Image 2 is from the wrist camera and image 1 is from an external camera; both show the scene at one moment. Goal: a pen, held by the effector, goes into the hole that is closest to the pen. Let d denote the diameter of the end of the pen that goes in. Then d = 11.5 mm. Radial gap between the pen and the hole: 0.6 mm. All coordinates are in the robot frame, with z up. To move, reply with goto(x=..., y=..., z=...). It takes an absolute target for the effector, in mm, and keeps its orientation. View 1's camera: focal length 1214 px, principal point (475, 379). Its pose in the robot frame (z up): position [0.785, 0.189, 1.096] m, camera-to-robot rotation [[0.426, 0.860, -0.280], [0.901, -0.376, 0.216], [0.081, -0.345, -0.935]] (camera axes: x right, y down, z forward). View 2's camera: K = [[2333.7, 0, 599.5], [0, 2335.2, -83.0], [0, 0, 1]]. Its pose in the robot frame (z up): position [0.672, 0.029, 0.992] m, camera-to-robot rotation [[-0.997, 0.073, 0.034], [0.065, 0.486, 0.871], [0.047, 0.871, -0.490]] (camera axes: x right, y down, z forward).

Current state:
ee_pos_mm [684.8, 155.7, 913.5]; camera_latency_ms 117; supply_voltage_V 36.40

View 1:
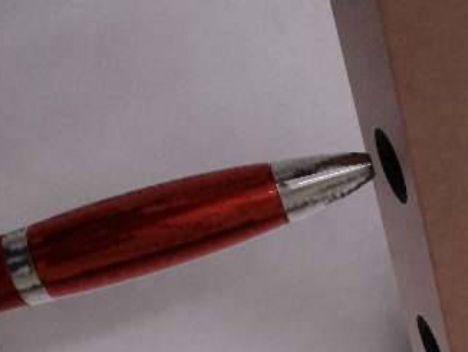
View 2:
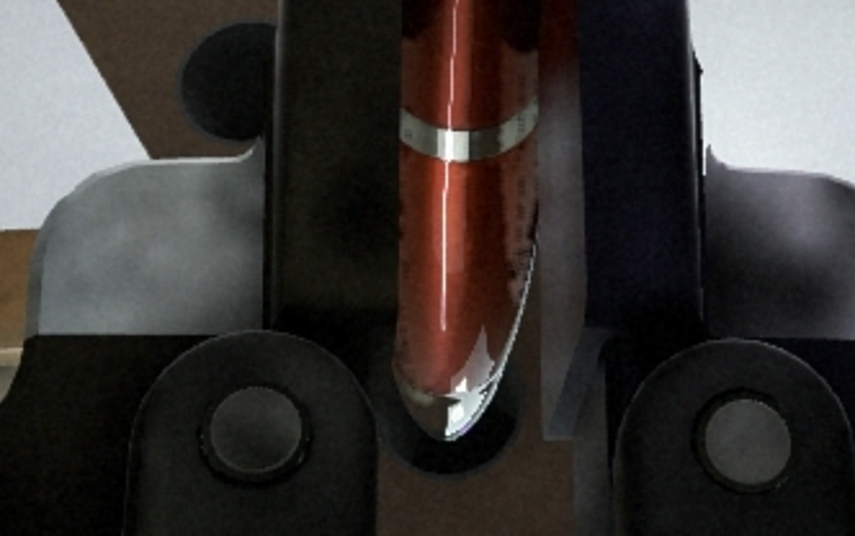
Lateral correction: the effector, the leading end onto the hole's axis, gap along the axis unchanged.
goto(x=684.8, y=155.7, z=910.9)

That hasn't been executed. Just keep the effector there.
goto(x=684.8, y=155.7, z=913.5)
